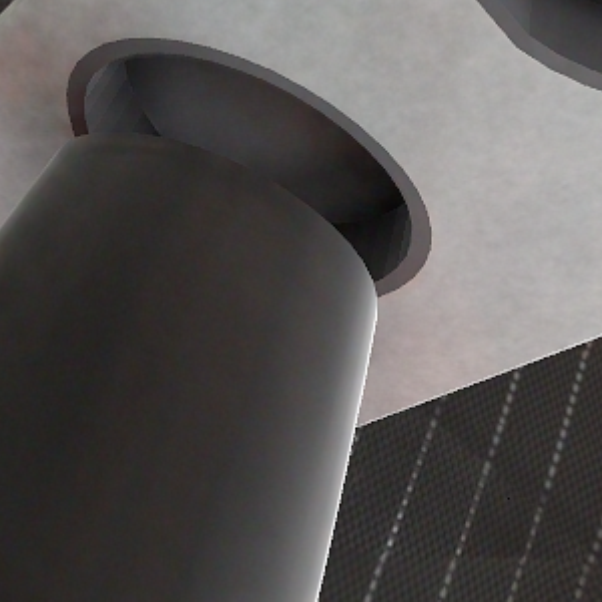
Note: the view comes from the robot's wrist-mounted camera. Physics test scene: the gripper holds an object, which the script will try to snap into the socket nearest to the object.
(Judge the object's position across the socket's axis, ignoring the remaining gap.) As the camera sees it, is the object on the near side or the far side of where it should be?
the far side
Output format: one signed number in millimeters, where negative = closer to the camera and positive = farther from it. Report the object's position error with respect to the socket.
4.1
